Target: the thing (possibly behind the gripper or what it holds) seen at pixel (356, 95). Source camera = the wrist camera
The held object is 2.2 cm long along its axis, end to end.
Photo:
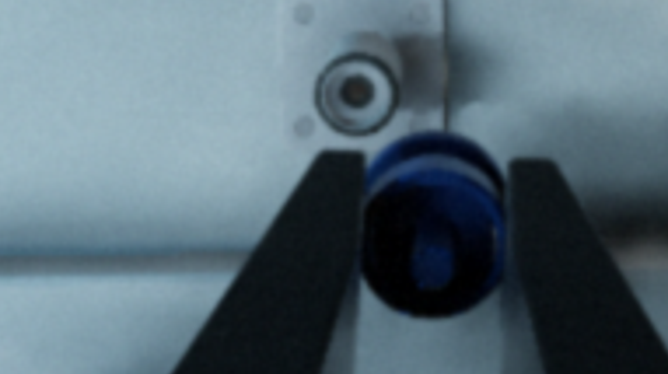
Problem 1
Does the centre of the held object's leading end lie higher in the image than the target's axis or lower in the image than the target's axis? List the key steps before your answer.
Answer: Leading end at (432, 202), target at (356, 95)
Gap along the axis ≈ 4.8 mm
Pushed straight on, it lands at (432, 190)
Its miss has a component of 95.3 px toward the bottom of the picture
Scale that way ≈ 9.97 px/mm
Offset = 95.3 / 9.97 = 9.6 mm
Answer: Lower

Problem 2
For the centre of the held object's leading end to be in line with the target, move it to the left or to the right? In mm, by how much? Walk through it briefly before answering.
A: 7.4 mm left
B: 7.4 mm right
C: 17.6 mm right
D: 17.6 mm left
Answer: Leading end at (432, 202), target at (356, 95)
Gap along the axis ≈ 4.8 mm
Pushed straight on, it lands at (432, 190)
Its miss has a component of 75.5 px to the right
Scale that way ≈ 10.15 px/mm
Offset = 75.5 / 10.15 = 7.4 mm
Answer: A

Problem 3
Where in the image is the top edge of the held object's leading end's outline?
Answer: (432, 127)

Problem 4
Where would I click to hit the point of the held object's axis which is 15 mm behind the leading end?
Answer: (433, 246)

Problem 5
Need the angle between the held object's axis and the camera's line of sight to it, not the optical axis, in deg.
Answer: 14

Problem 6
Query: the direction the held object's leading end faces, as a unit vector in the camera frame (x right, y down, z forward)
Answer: [-0.06, -0.07, 1.00]

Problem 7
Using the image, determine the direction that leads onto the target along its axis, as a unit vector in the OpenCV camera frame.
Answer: [-0.05, -0.08, 1.00]

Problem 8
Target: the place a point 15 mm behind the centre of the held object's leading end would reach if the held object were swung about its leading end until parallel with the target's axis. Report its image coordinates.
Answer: (432, 246)
